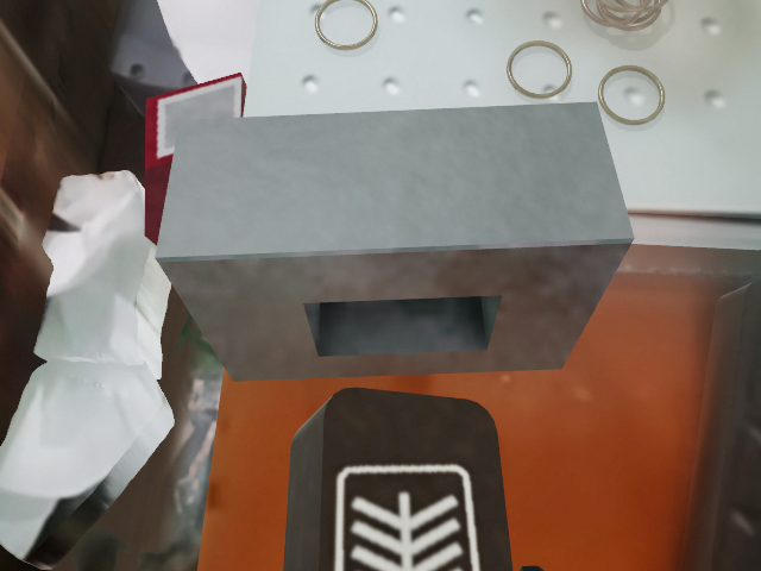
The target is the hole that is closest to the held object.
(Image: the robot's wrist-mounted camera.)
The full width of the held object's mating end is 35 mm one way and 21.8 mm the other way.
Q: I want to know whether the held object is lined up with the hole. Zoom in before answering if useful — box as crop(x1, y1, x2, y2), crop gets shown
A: crop(190, 171, 590, 571)
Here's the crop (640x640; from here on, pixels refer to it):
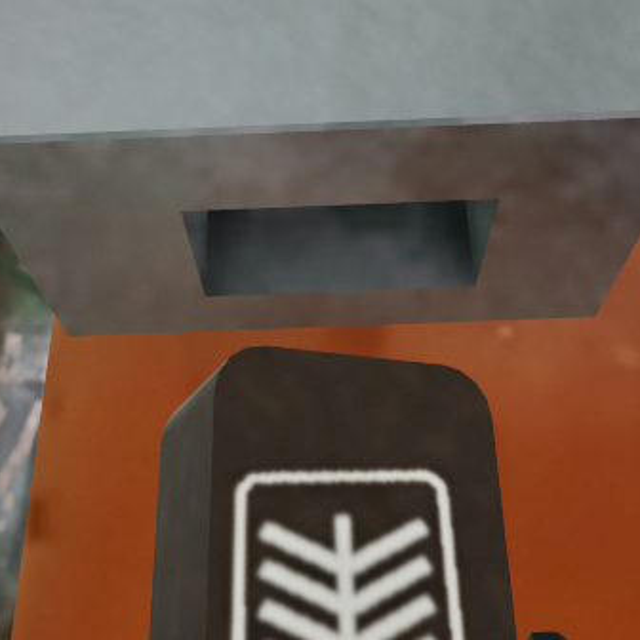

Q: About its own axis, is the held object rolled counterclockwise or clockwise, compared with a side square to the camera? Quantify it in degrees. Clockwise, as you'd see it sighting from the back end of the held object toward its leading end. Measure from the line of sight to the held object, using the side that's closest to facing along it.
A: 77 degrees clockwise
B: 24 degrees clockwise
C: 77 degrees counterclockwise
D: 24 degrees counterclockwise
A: B

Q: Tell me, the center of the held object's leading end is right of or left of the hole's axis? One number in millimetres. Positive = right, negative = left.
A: -3.2

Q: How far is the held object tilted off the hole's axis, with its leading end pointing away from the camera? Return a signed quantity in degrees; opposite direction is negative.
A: -1

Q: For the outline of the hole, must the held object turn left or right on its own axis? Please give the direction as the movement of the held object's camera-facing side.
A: Left
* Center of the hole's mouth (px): (340, 251)
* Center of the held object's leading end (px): (320, 383)
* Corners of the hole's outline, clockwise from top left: (180, 211), (499, 198), (475, 286), (205, 296)
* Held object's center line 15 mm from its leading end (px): (325, 506)
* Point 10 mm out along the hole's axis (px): (343, 321)
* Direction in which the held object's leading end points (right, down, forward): [-0.03, -0.88, 0.48]
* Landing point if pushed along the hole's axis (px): (315, 252)
